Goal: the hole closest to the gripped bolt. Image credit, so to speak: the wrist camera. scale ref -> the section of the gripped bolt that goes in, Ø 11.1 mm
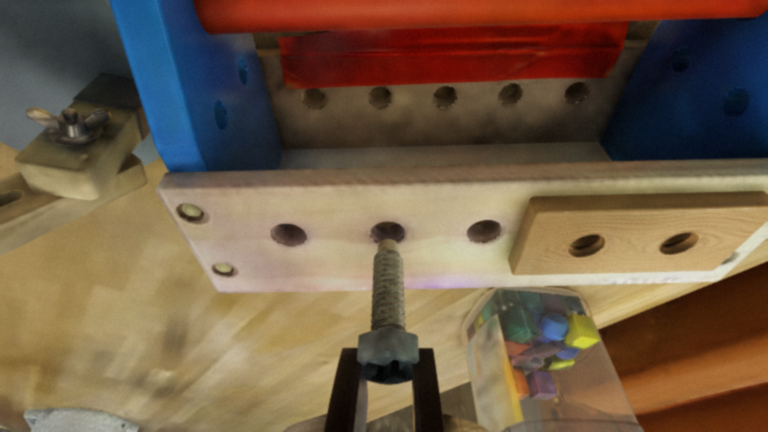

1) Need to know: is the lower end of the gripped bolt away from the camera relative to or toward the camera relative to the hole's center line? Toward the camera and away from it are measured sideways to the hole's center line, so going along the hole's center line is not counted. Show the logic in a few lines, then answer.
Leading end at (388, 245), hole at (387, 233)
Gap along the axis ≈ 7.5 mm
Pushed straight in, it lands at (387, 231)
Its miss has a component of 2.4 px toward the camera
Scale that way ≈ 1.59 px/mm
Offset = 2.4 / 1.59 = 1.5 mm
So: toward
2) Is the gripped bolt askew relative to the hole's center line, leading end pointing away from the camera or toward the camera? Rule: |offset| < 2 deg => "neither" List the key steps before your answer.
Leading end at (388, 245)
50 mm back along its center line: (387, 368)
If it were straight, that would be at (392, 373)
The difference has a component of 4.4 px toward the camera
At about 1.28 px/mm, that's 4.4 / 1.28 = 3.4 mm
Its rear end leans asin(3.4 / 50) = 4° that way, so its leading end points away from the camera
So: away
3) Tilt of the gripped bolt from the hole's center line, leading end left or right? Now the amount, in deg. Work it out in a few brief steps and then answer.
Leading end at (388, 245)
50 mm back along its center line: (387, 368)
If it were straight, that would be at (392, 373)
The difference has a component of 4.6 px left
At about 3.32 px/mm, that's 4.6 / 3.32 = 1.4 mm
Its rear end leans asin(1.4 / 50) = 2° that way, so its leading end points right
So: right, 2 deg
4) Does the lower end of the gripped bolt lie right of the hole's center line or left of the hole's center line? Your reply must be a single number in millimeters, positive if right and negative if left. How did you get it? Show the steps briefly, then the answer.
Leading end at (388, 245), hole at (387, 233)
Gap along the axis ≈ 7.5 mm
Pushed straight in, it lands at (387, 231)
Its miss has a component of 0.5 px right
Scale that way ≈ 2.43 px/mm
Offset = 0.5 / 2.43 = 0.2 mm
So: 0.2
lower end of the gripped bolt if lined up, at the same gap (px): (387, 247)
